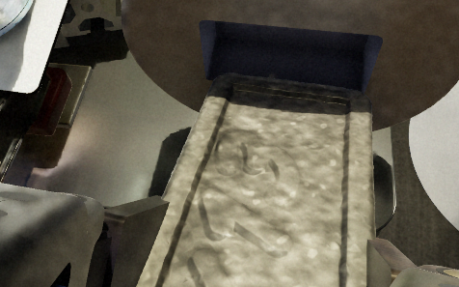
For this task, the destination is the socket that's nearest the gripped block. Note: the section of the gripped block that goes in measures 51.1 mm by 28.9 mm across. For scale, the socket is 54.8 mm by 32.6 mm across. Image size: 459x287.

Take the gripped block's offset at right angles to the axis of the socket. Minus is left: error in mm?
3.1 mm
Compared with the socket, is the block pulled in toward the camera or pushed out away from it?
Pushed out
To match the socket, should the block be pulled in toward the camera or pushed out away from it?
Pulled in
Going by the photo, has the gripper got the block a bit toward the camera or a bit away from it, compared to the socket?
A bit away from the camera, 17.1 mm.
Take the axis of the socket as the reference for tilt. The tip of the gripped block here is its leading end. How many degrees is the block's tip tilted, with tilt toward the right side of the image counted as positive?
3°
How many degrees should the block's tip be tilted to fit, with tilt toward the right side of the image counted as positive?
-3°
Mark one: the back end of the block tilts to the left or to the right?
left
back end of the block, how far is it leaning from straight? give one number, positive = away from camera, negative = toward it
-19°
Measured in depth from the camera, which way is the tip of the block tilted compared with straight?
Away from the camera
